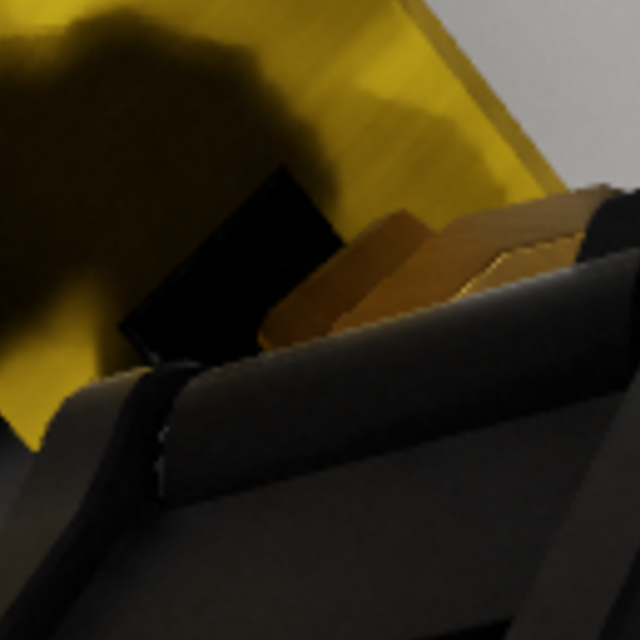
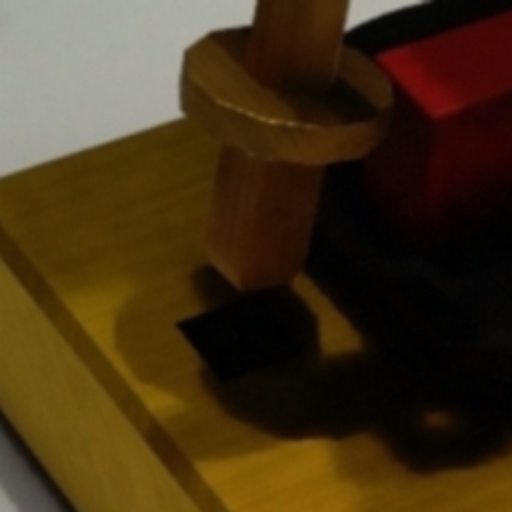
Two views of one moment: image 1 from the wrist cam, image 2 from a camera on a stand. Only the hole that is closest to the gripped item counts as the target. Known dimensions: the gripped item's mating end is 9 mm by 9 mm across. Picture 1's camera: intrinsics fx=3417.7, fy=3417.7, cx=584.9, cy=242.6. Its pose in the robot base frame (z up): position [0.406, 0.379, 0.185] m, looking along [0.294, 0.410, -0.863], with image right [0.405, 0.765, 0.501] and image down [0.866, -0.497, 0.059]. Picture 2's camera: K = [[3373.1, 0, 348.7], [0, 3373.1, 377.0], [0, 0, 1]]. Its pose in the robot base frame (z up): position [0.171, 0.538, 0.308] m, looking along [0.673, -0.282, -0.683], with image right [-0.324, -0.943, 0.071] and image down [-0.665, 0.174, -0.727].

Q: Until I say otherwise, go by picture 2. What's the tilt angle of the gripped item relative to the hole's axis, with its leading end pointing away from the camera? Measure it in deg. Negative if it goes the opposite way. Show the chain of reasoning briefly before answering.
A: If it were straight, the gripped item would be seen about 48° from end-on
It's seen about 60° from end-on
Its rear end leans 60 - 48 = 12° away from the camera, so its leading end points toward the camera
Final answer: -12

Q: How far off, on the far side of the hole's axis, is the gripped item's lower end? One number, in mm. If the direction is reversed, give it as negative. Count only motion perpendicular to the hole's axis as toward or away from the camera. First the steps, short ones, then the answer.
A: Picture 2: leading end at [250, 274], hole at [240, 337]
Picture 1: leading end at [360, 321], hole at [271, 331]
Let g be the gap along the axis, d the offset away from picture 2's camera, and s the offset to the right in picture 2
s ≈ 0.7 mm
In picture 2 it looks 7.6 mm out along the axis: 0.74 g + 0.68 d = 7.6
In picture 1 it looks -1.3 mm across the axis (down is positive): 0.94 d + 0.35 s = -1.3
Solving: g = 11.8 mm, d = -1.6 mm
Final answer: -1.6

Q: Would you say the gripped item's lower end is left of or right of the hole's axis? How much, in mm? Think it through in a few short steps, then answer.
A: Leading end at [250, 274], hole at [240, 337]
Gap along the axis ≈ 11.8 mm
Pushed straight in, it lands at [245, 347]
Its miss has a component of 5.8 px right
Scale that way ≈ 8.25 px/mm
Offset = 5.8 / 8.25 = 0.7 mm
Final answer: right, 0.7 mm
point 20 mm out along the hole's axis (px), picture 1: [461, 368]
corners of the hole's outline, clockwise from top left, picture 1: [130, 327], [281, 180], [406, 335], [262, 482]
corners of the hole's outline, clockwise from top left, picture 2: [180, 325], [255, 298], [300, 350], [224, 378]
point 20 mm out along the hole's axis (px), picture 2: [248, 212]
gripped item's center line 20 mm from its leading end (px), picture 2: [279, 127]
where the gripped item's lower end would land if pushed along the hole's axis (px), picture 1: [255, 302]
